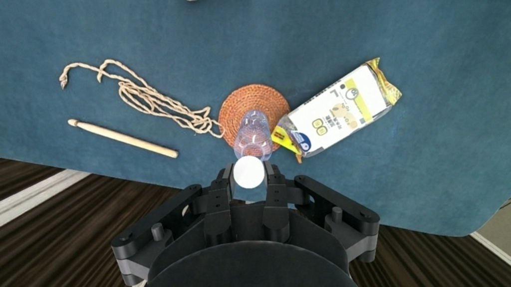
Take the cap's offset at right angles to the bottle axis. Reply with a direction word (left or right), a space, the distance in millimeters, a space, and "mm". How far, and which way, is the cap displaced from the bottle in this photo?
left 2.6 mm

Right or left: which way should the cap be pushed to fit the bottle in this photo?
It should be pushed to the right.

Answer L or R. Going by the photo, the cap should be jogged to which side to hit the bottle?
R

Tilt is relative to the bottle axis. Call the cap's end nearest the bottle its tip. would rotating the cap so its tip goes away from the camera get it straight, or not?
no

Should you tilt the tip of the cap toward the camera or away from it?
toward
